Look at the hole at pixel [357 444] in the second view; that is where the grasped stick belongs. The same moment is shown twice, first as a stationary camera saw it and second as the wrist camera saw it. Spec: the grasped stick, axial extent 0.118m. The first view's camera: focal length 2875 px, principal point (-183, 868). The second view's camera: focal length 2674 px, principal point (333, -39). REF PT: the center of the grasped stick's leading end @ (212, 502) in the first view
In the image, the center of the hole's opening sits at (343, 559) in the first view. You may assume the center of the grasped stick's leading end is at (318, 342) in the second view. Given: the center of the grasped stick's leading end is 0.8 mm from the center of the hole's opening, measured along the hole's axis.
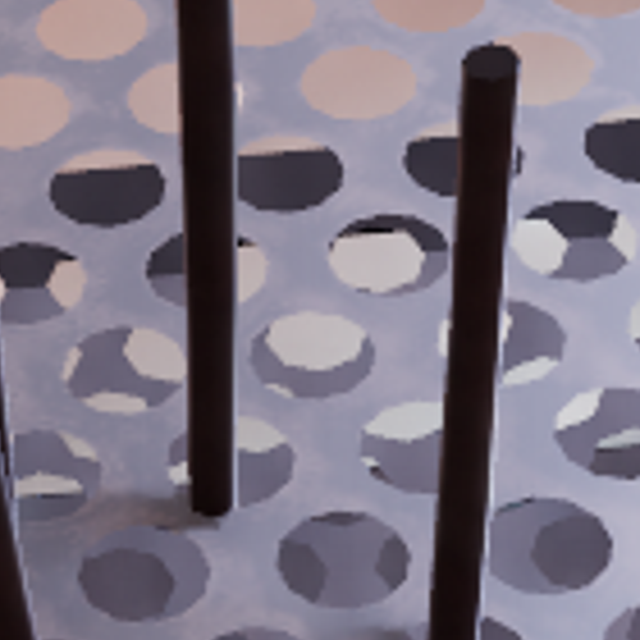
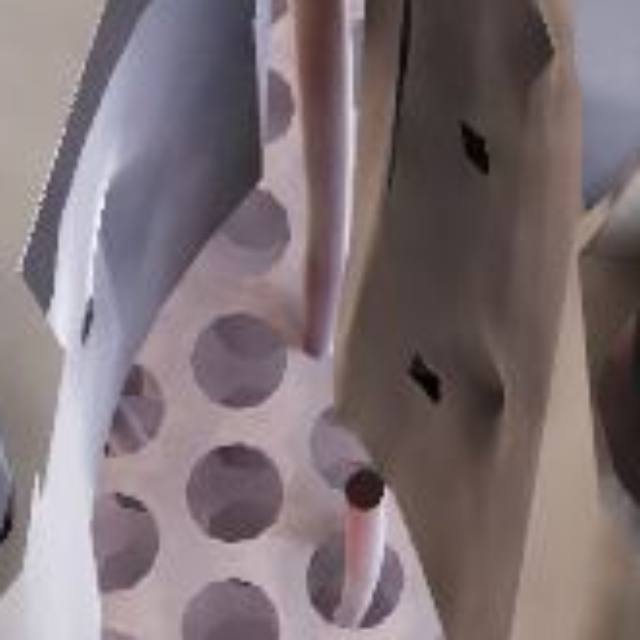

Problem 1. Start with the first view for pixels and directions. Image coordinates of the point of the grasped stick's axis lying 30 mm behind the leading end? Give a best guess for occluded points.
(184, 96)

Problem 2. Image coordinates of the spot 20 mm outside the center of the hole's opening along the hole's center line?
(355, 310)

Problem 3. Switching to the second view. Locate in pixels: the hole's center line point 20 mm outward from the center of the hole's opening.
(361, 408)

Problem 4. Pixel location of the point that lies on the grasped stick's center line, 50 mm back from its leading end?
(308, 166)

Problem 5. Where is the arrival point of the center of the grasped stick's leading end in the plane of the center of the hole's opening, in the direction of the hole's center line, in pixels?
(318, 344)

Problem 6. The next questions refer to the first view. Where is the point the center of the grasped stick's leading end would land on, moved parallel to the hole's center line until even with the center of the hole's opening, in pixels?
(213, 511)

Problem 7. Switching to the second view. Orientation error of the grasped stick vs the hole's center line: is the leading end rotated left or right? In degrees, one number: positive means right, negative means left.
1

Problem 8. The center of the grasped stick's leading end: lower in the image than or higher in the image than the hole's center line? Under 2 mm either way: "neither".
Higher

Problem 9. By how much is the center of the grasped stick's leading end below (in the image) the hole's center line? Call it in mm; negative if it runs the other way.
-8.3

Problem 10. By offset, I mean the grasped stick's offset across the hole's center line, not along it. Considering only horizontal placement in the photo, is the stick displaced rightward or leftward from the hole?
It's displaced leftward.

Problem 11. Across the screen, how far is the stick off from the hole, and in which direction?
3.3 mm to the left

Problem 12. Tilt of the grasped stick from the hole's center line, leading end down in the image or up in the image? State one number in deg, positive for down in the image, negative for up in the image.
3

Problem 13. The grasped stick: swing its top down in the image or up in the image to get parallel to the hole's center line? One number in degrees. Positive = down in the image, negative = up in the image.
3
